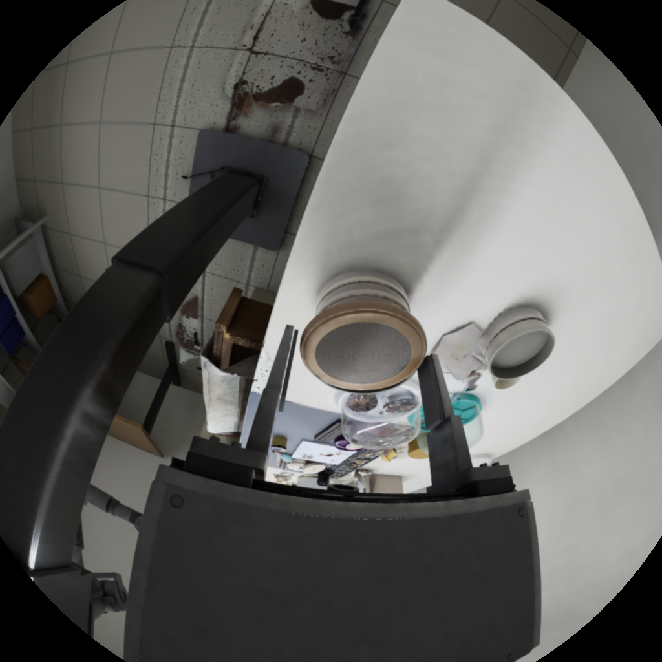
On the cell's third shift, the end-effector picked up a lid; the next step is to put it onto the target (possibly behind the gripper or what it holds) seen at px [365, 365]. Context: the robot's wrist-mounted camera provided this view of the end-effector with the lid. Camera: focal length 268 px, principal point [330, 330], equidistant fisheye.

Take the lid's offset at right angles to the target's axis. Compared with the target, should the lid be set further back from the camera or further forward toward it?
Further back
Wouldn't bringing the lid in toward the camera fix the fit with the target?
No
